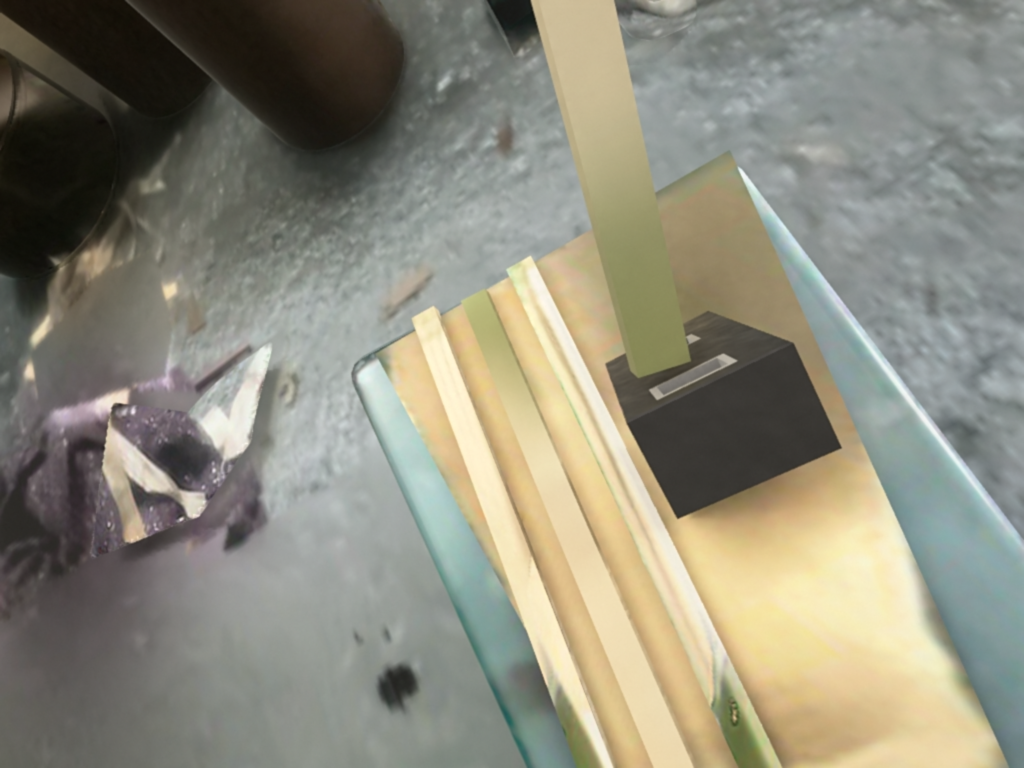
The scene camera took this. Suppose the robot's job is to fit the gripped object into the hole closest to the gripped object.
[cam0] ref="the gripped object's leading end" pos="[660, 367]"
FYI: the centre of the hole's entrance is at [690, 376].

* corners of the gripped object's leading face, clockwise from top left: [631, 372], [681, 354], [691, 362], [638, 381]
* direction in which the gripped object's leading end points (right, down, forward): [0.32, 0.85, 0.41]
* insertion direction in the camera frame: [0.49, 0.86, 0.16]
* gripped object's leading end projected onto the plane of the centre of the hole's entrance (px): [668, 382]
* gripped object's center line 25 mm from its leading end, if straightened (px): [618, 284]
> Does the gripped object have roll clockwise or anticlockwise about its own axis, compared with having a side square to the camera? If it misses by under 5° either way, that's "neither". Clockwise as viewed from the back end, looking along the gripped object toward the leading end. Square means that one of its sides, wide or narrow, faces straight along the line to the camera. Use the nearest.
anticlockwise
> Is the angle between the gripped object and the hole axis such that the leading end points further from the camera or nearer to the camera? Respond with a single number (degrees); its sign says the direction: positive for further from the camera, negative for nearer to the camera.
12
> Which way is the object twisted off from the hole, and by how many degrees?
Counterclockwise, 7°
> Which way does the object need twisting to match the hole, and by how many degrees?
Clockwise, 7°
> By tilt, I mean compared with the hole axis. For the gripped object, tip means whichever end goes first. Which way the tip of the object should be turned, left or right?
It should be turned to the right.
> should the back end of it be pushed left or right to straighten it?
left
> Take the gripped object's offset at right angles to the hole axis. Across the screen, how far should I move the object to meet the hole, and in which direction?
6 mm to the right
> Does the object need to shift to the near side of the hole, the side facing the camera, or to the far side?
near
